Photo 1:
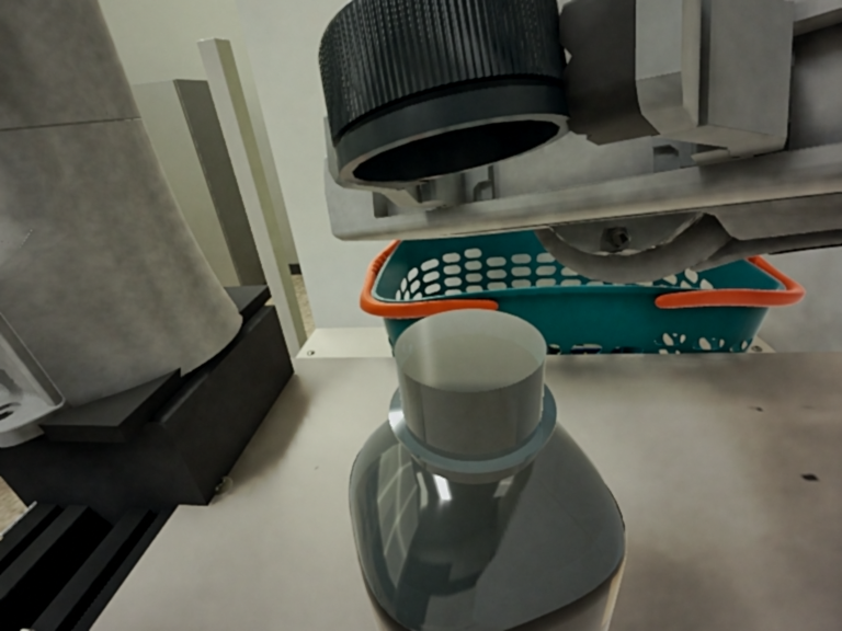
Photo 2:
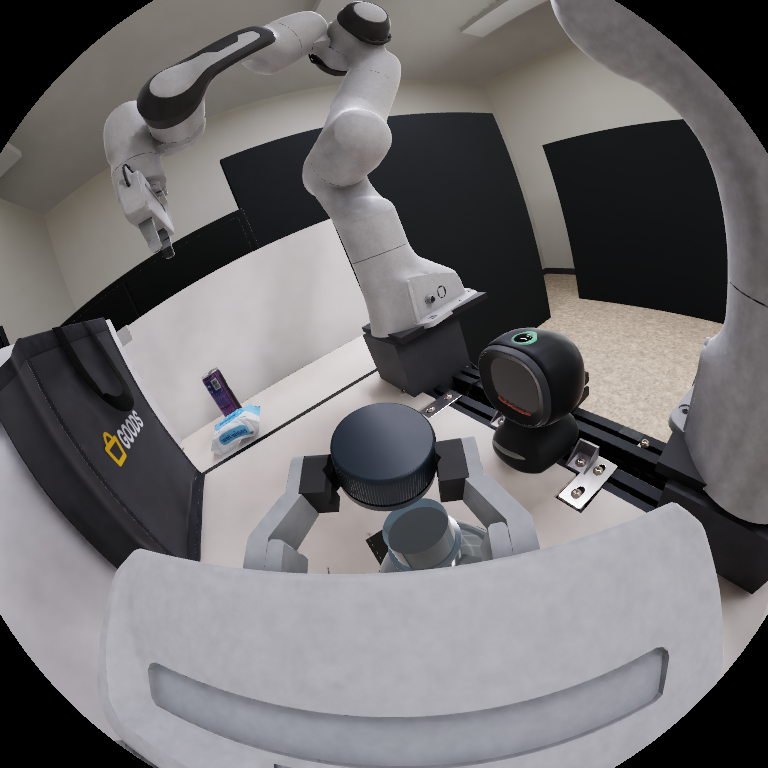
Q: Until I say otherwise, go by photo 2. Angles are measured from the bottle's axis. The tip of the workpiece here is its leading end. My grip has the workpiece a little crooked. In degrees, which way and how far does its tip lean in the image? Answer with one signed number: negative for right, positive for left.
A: 11°
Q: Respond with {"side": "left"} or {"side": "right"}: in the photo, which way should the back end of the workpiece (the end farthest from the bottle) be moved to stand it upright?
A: {"side": "left"}
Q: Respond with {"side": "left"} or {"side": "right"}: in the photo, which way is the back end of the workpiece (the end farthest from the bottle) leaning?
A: {"side": "right"}
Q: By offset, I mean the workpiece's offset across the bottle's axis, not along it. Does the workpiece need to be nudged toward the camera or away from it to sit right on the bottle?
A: Toward it
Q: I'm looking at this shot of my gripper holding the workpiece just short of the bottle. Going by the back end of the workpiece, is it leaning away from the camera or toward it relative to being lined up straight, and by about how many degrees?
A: Toward the camera, 15°
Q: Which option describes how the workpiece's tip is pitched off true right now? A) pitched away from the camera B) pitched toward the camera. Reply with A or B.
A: A
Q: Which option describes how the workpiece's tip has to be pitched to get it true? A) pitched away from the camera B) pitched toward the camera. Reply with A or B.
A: B
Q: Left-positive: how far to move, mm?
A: 1 mm
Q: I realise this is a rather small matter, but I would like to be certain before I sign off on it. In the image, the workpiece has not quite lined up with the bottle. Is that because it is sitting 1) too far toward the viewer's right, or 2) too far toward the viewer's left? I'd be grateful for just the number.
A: 1
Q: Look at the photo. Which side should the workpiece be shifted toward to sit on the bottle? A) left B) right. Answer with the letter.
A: A
